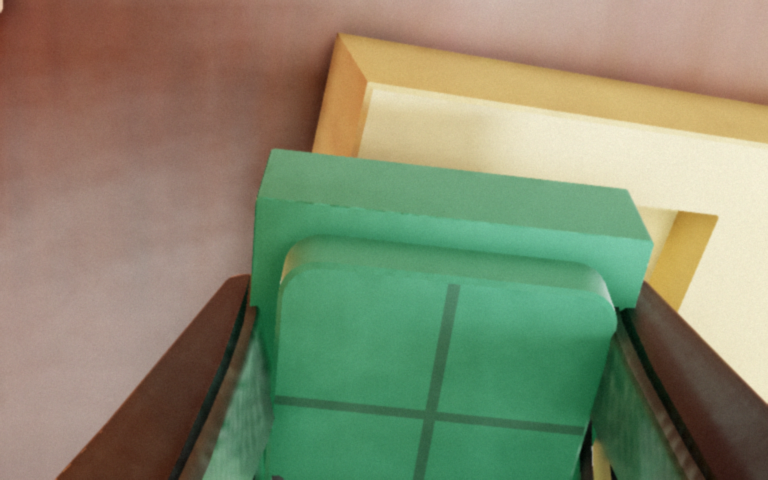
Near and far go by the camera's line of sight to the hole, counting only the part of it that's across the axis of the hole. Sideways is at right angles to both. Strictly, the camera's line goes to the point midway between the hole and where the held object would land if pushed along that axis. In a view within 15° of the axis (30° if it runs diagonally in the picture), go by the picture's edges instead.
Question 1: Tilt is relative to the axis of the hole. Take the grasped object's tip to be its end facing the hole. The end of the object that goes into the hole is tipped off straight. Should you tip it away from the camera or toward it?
toward
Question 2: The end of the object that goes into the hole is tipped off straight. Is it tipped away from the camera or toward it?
away
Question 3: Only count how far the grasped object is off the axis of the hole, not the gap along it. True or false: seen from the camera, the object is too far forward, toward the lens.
True
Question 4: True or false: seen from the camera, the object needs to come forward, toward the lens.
False
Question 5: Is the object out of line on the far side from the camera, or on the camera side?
On the camera side, 30.9 mm.
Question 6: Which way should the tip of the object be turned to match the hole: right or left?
Left
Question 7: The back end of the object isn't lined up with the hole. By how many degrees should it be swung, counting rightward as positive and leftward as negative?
+12°
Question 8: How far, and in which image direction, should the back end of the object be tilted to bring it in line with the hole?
12° to the right
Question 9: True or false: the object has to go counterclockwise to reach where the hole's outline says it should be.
False.
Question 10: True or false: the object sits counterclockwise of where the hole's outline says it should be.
True.
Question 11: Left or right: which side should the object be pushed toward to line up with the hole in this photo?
right
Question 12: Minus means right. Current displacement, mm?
12.0 mm
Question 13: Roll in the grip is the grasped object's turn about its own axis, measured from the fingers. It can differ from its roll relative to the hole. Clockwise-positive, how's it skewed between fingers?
+8°
